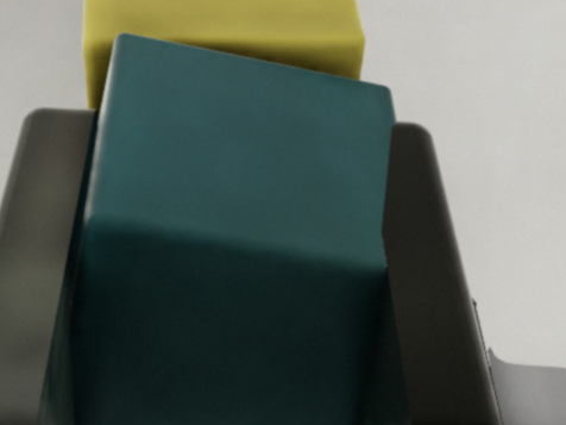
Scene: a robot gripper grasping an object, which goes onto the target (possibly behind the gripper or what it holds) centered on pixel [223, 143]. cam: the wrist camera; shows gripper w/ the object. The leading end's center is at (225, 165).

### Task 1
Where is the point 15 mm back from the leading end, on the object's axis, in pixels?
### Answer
(224, 273)
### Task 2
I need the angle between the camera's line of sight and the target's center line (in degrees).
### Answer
45.1
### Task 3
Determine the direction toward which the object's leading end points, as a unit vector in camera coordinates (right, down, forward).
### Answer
[-0.02, -0.63, 0.77]
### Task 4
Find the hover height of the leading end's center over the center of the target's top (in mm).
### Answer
3
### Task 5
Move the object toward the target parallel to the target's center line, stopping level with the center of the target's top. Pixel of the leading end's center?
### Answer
(223, 144)
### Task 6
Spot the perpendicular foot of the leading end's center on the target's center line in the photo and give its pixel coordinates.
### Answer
(225, 163)
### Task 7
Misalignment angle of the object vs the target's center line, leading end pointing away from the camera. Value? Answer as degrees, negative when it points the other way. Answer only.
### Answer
7.9
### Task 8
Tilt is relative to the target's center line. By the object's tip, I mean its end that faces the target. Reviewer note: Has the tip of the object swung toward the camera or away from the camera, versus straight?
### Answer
The tip has swung 7.9° away from the camera.
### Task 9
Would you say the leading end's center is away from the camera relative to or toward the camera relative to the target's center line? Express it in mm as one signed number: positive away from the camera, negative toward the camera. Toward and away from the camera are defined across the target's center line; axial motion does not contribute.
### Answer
0
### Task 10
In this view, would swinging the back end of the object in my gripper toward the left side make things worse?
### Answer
Yes
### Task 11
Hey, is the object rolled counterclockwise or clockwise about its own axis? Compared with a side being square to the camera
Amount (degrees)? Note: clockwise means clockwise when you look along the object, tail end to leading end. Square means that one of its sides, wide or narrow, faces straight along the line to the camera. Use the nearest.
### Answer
12.5 deg clockwise
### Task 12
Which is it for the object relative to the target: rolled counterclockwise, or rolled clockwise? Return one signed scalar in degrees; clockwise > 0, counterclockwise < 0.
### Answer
11.9
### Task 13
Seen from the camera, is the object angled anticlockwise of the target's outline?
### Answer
No
